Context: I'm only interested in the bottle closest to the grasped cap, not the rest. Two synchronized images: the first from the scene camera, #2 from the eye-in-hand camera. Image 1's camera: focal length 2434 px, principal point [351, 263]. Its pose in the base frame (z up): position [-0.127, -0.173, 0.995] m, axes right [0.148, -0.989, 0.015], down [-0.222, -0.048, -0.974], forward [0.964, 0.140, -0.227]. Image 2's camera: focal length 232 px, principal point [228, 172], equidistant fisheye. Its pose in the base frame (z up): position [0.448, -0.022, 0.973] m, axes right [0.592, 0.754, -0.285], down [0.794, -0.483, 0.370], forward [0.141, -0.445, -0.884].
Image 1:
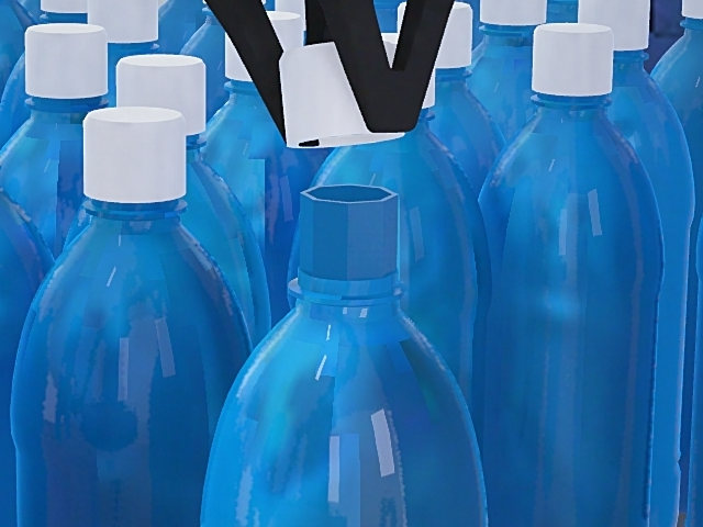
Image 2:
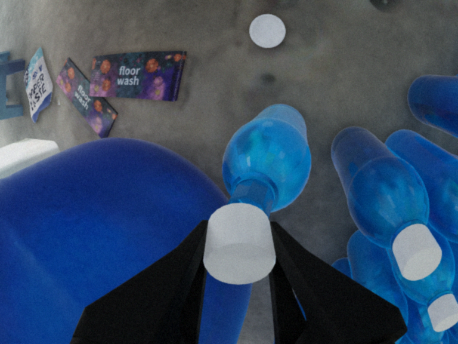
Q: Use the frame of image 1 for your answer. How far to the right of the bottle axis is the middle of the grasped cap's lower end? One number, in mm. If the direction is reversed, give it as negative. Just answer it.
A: -1
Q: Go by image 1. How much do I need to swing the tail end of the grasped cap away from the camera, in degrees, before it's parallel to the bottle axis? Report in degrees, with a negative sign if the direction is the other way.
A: -16
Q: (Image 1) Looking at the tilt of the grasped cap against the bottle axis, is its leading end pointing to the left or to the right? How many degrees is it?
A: right, 6°
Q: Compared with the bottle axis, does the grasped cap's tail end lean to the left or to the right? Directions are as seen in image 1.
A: left
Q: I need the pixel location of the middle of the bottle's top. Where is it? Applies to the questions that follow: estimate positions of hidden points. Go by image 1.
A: [349, 193]
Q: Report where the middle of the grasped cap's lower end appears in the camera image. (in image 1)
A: [345, 140]
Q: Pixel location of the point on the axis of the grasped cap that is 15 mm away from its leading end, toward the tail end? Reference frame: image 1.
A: [340, 83]
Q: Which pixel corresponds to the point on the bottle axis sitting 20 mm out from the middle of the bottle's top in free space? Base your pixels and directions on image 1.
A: [350, 118]
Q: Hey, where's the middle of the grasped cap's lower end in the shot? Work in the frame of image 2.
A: [238, 227]
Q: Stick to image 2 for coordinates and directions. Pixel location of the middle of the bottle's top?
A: [245, 215]
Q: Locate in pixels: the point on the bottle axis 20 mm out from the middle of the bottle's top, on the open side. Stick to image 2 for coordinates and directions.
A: [236, 237]
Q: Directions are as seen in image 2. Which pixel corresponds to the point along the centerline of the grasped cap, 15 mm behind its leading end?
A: [239, 250]
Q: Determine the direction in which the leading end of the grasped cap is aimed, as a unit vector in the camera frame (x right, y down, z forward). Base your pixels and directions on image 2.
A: [0.02, -0.48, 0.88]
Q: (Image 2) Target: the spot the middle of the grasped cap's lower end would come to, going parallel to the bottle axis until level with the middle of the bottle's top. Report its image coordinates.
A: [245, 212]
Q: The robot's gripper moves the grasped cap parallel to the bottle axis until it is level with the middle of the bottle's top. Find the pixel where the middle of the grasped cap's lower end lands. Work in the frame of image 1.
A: [344, 194]
